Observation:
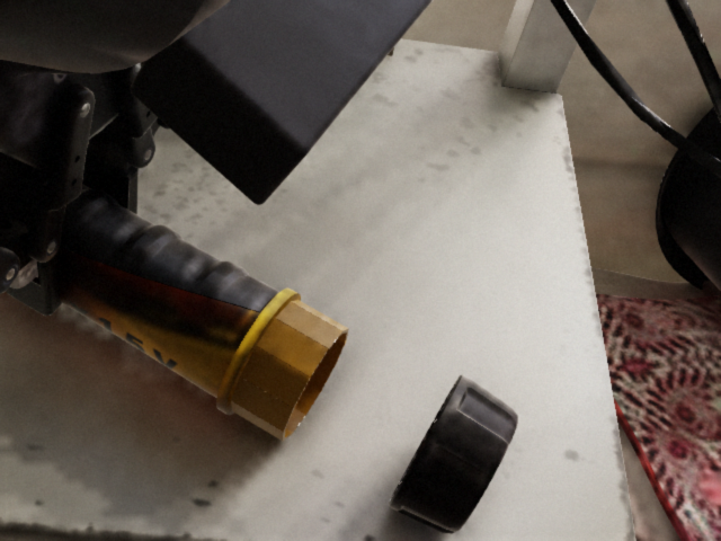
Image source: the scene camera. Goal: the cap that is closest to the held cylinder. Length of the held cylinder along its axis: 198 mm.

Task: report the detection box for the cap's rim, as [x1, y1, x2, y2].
[391, 379, 457, 498]
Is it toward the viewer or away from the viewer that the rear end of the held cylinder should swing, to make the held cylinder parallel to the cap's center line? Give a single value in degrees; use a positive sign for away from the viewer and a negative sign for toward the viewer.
-1
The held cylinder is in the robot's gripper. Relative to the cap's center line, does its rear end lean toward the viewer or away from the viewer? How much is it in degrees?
Away, 1 degree
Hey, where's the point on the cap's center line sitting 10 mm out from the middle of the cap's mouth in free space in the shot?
(399,424)
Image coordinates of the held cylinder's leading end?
(316,384)
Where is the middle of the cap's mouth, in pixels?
(424,438)
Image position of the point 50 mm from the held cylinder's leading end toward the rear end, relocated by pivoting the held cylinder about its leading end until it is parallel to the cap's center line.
(198,315)
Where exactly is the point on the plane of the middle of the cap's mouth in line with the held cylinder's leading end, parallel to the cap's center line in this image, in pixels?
(420,445)
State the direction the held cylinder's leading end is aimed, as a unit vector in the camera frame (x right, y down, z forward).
[0.86, 0.48, -0.15]
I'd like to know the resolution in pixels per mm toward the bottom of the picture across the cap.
2.9
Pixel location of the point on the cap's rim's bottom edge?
(390,499)
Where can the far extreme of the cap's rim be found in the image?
(423,438)
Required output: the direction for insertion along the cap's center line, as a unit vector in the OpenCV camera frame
[0.87, 0.48, -0.13]
